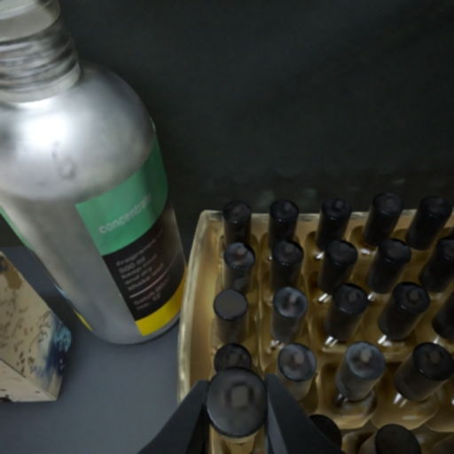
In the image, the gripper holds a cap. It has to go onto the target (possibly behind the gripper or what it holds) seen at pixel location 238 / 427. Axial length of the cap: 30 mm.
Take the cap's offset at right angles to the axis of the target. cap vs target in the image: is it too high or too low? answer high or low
low

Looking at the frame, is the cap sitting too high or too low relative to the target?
Too low

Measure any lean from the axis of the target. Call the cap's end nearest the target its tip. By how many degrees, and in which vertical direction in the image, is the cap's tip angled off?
8° up

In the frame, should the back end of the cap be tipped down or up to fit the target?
up
